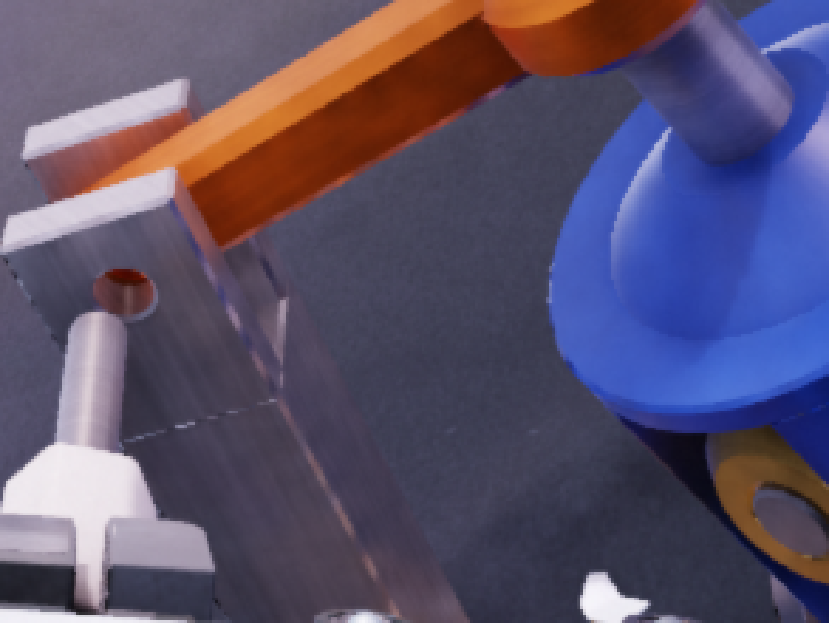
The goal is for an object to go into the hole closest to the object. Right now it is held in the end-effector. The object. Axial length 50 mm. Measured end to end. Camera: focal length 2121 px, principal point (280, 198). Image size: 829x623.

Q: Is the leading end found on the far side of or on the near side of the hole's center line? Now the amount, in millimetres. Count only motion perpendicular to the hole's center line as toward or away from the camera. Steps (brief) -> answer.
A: Leading end at (99, 330), hole at (123, 294)
Gap along the axis ≈ 6.4 mm
Pushed straight in, it lands at (106, 290)
Its miss has a component of 0.4 px to the near side
Scale that way ≈ 7.2 px/mm
Offset = 0.4 / 7.2 = 0.1 mm
Final answer: near side, 0.1 mm
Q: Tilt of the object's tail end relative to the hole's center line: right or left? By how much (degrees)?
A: right, 2°
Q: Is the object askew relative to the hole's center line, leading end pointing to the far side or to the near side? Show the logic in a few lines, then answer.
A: If it were straight, the object would be seen about 42° from end-on
It's seen about 33° from end-on
Its tail end leans 42 - 33 = 9° to the near side, so its leading end points to the far side
Final answer: far side
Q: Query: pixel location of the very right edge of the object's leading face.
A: (127, 335)
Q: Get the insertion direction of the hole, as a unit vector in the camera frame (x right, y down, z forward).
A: [0.05, -0.61, 0.79]
